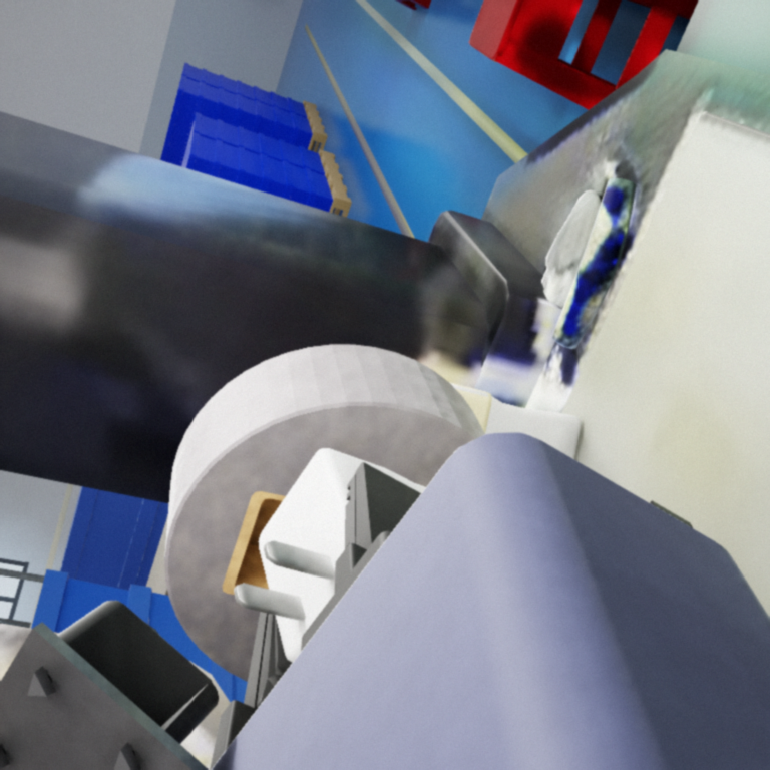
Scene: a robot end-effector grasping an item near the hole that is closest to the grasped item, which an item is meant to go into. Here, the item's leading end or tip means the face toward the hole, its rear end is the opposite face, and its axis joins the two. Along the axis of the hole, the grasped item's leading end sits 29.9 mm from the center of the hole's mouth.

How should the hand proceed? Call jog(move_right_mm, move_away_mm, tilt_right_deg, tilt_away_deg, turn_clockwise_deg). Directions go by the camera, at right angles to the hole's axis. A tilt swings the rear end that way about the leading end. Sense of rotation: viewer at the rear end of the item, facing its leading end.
jog(-13.5, 32.6, -5, -10, -13)

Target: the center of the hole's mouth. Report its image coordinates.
(349, 562)

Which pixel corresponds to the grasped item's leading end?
(389, 522)

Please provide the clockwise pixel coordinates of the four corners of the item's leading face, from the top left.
(320, 442), (511, 510), (446, 590), (255, 536)

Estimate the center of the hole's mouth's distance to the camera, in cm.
28.6 cm

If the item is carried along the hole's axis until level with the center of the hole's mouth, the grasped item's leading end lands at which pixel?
(371, 463)

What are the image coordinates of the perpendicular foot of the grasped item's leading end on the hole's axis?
(363, 628)
